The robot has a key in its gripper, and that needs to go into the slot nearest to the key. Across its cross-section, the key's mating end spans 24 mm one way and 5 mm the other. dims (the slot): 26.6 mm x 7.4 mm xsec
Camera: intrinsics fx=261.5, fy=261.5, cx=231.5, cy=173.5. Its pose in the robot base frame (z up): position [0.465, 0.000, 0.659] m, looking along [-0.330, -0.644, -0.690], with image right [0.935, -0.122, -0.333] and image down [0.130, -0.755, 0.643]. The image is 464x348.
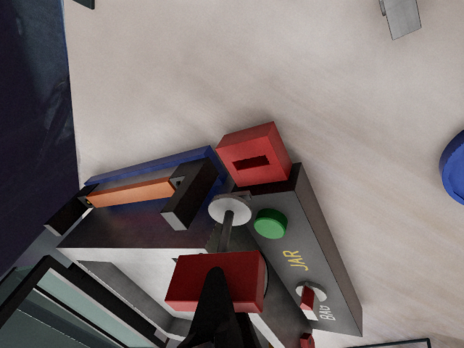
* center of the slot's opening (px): (250, 163)
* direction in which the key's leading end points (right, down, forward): [0.15, -0.68, 0.72]
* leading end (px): (233, 193)
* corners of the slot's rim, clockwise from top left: (232, 162), (265, 155), (269, 164), (236, 170)

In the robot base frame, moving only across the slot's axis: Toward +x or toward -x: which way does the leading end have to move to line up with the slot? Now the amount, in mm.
+x, 1.5 mm

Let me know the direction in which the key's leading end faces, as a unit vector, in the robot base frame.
[-0.19, 0.04, -0.98]

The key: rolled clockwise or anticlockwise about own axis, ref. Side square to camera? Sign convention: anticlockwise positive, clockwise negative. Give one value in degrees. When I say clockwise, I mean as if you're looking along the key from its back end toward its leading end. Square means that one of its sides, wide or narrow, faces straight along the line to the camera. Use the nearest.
27

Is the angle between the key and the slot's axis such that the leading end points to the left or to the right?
left

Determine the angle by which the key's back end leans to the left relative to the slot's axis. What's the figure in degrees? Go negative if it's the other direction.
-11
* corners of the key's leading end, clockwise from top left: (214, 194), (249, 188), (252, 193), (217, 198)

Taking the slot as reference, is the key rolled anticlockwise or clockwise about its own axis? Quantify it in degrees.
clockwise, 8°

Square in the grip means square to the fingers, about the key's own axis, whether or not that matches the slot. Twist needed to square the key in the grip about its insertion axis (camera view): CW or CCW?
CCW

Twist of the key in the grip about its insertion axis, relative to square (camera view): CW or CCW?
CW
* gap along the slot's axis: 32.5 mm

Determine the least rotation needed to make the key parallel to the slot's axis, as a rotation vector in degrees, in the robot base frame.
[-2, -11, 0]
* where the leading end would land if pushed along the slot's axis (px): (248, 162)

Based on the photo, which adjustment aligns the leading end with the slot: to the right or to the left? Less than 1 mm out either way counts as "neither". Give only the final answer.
right

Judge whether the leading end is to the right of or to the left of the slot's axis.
left
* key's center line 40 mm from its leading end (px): (222, 250)
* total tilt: 11°
